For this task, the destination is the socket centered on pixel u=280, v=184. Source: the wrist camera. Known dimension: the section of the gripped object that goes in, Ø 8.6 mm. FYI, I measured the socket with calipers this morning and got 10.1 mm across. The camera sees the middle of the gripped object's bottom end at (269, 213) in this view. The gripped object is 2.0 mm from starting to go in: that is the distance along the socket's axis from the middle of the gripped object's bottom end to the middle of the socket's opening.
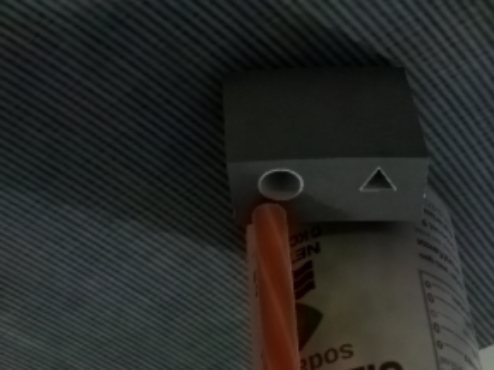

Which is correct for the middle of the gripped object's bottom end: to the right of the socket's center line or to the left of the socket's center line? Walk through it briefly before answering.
Leading end at (269, 213), socket at (280, 184)
Gap along the axis ≈ 2.0 mm
Pushed straight in, it lands at (268, 208)
Its miss has a component of 14.0 px left
Scale that way ≈ 3.96 px/mm
Offset = 14.0 / 3.96 = 3.5 mm
Final answer: left

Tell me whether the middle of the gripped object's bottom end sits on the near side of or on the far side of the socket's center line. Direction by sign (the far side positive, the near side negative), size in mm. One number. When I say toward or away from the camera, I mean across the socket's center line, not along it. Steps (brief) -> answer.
Leading end at (269, 213), socket at (280, 184)
Gap along the axis ≈ 2.0 mm
Pushed straight in, it lands at (268, 208)
Its miss has a component of 22.6 px to the far side
Scale that way ≈ 2.73 px/mm
Offset = 22.6 / 2.73 = 8.3 mm
Final answer: +8.3

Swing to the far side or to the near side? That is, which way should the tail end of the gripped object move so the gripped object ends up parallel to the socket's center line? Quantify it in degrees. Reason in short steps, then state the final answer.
Leading end at (269, 213)
30 mm back along its center line: (276, 305)
If it were straight, that would be at (275, 299)
The difference has a component of 6.1 px to the far side
At about 2.59 px/mm, that's 6.1 / 2.59 = 2.4 mm
Its tail end leans asin(2.4 / 30) = 5° that way, so its leading end points to the near side
Final answer: near side, 5 deg

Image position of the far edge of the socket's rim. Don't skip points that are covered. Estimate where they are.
(281, 198)

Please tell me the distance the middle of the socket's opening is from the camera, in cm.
22.6 cm

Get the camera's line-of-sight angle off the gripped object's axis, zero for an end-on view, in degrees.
49 deg

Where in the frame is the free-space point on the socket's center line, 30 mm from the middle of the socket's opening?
(288, 270)
